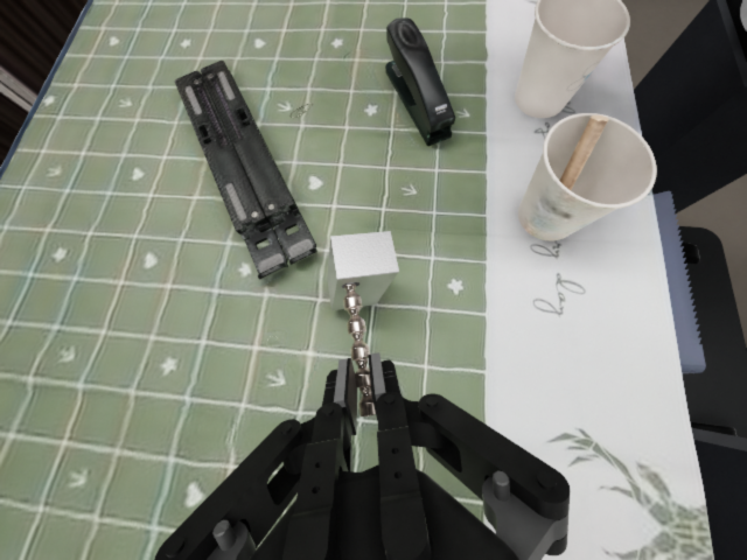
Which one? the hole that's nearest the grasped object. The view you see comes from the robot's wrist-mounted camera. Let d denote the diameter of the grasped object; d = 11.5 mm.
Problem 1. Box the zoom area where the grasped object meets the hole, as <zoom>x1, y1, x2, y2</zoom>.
<zoom>290, 240, 410, 360</zoom>
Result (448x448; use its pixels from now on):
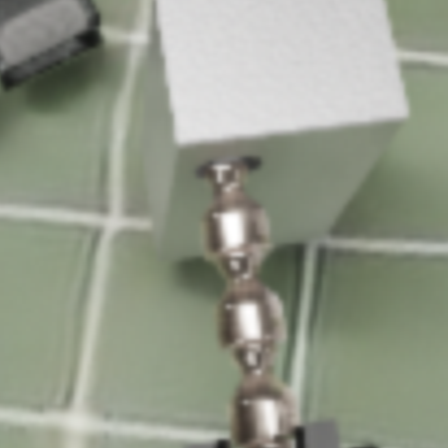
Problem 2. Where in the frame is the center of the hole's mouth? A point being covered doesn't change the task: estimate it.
(228, 167)
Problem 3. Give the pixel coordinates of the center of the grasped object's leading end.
(225, 168)
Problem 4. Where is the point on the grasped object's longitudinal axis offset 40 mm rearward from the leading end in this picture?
(260, 397)
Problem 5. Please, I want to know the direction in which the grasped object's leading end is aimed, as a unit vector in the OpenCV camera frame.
[-0.17, -0.94, 0.30]
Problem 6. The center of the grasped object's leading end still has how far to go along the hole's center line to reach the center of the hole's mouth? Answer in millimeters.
1 mm
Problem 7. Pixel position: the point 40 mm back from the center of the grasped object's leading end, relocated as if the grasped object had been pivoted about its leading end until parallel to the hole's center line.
(262, 397)
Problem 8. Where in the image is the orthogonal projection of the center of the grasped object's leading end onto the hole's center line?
(229, 175)
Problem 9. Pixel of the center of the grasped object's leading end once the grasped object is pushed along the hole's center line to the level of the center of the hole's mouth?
(223, 161)
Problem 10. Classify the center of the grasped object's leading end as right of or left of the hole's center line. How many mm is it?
left, 1 mm
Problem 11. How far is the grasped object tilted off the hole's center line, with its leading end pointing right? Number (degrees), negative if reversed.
0
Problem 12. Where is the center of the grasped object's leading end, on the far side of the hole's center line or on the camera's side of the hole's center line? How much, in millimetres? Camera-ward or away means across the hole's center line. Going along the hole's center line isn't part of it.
Hard to tell from this view: probably between 8 mm to the camera's side and 4 mm to the far side. A closer look or another angle would help.
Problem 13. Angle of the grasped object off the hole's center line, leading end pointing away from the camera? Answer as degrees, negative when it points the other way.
0
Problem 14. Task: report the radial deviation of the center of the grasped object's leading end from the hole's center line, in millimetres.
5 mm
